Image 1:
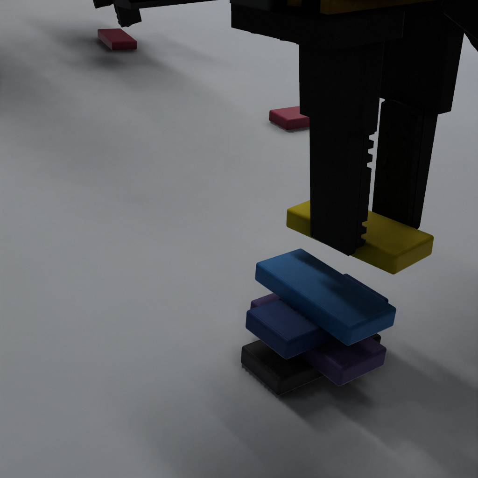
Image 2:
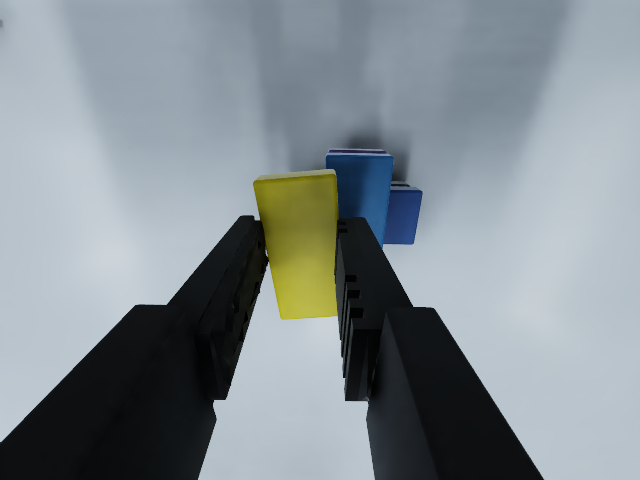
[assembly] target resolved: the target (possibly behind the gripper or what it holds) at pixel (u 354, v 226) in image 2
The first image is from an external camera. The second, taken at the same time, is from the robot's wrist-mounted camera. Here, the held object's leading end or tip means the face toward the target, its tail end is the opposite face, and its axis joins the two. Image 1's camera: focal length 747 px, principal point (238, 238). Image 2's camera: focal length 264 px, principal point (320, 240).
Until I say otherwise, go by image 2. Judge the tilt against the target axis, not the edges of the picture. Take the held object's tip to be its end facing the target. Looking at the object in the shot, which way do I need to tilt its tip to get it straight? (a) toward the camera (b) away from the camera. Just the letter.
b

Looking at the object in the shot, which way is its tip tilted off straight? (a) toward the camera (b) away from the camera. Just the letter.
a

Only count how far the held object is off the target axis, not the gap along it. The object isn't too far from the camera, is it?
Yes, it is.

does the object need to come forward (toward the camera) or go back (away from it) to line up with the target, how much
forward, 2 mm

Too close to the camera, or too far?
Too far.

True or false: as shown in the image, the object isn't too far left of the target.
False

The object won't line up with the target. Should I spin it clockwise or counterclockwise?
Spin it 6° clockwise.

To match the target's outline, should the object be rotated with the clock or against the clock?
with
